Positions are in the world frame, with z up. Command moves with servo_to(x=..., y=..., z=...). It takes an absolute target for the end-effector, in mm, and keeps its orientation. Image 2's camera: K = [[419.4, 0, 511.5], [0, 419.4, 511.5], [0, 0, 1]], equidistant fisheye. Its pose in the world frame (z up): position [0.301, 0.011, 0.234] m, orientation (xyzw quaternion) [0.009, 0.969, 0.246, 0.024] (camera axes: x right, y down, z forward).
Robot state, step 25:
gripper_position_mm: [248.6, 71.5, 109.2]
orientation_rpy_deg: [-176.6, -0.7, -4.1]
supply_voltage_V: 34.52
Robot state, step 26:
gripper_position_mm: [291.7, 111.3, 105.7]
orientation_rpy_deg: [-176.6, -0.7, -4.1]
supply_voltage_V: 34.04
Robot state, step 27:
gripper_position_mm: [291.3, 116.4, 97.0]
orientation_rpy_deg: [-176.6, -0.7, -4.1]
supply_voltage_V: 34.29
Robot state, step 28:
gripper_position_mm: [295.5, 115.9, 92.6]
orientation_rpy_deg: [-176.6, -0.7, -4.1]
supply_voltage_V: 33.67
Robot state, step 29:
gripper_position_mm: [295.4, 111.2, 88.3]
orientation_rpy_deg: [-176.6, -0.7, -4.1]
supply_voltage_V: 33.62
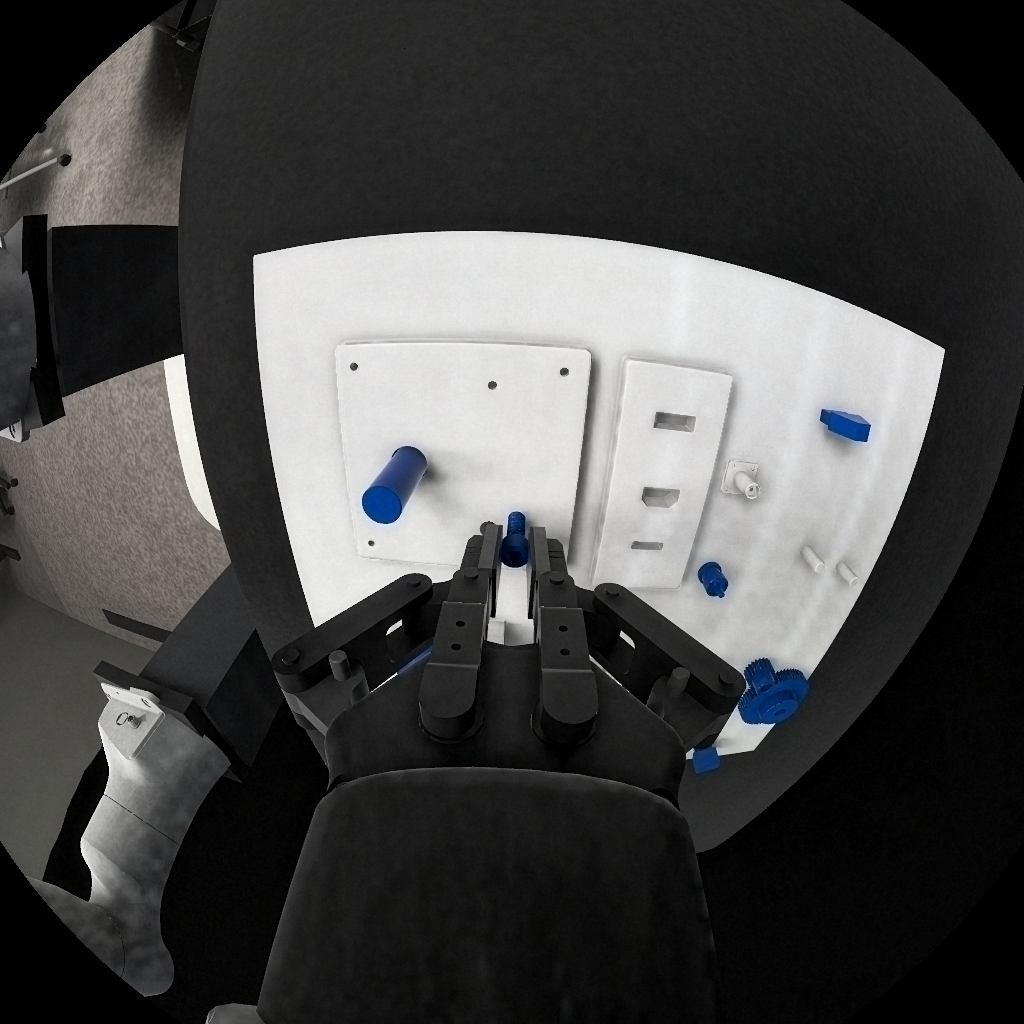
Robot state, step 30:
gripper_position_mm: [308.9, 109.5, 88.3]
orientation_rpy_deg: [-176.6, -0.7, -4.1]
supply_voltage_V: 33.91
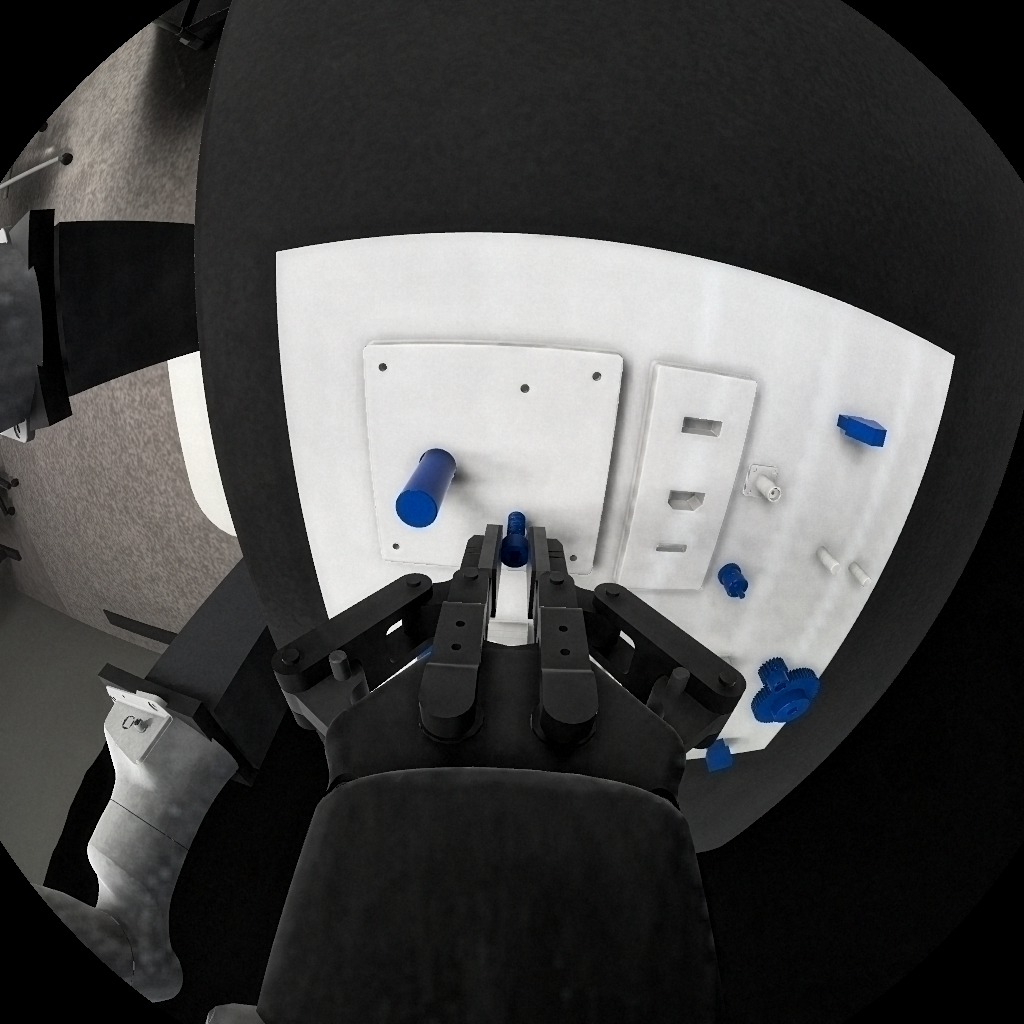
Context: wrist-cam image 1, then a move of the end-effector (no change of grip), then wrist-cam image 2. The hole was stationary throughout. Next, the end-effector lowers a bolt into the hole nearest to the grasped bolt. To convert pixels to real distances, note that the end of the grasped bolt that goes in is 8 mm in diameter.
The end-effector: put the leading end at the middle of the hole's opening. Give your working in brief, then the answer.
Now at [308.9, 109.5, 88.3]
Move by [0.1, 8.5, -0.7]
x: 308.9 + 0.1 = 309.0
y: 109.5 + 8.5 = 118.0
z: 88.3 - 0.7 = 87.6
=> servo_to(x=309.0, y=118.0, z=87.6)
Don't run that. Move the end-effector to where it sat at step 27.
servo_to(x=291.3, y=116.4, z=97.0)
